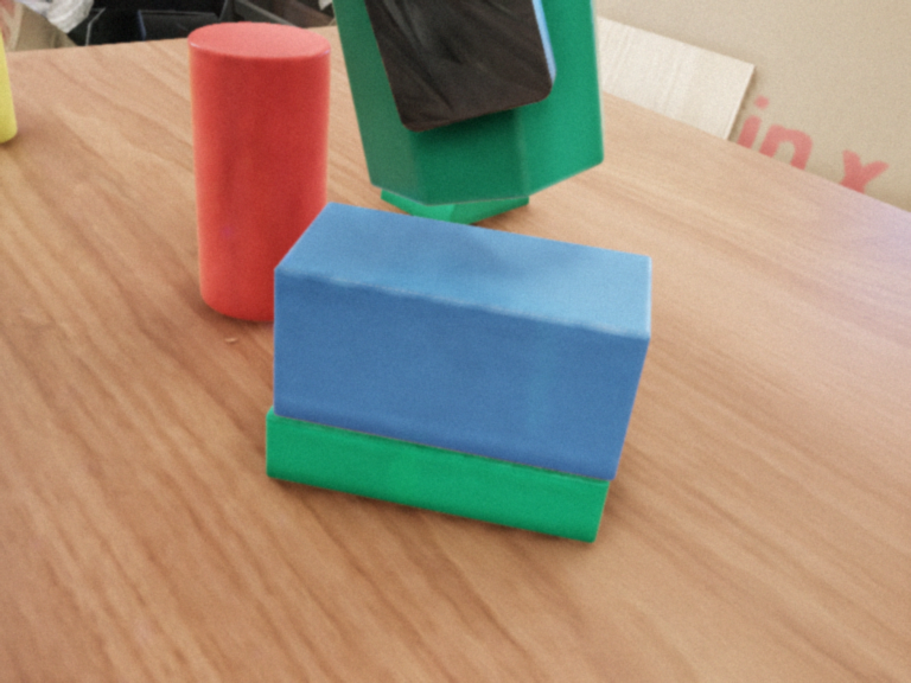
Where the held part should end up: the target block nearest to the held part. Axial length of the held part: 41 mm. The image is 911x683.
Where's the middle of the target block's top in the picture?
(473, 260)
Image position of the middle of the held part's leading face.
(490, 158)
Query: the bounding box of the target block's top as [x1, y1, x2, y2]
[270, 198, 654, 335]
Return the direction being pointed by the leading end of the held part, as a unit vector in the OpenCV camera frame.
[0.15, 0.85, 0.50]
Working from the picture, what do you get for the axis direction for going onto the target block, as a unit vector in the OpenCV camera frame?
[-0.10, 0.85, 0.52]
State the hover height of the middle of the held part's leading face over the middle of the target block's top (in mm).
15.4 mm
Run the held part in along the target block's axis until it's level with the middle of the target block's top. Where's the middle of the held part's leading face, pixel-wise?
(480, 243)
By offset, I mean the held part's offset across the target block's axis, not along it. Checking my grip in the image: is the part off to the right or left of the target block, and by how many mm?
Right, 0.8 mm
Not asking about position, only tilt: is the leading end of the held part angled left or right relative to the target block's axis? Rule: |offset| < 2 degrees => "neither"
Right
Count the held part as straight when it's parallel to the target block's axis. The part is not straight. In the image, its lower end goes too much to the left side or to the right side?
right
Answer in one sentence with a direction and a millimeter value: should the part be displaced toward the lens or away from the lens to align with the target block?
It should be displaced 6.9 mm toward the lens.
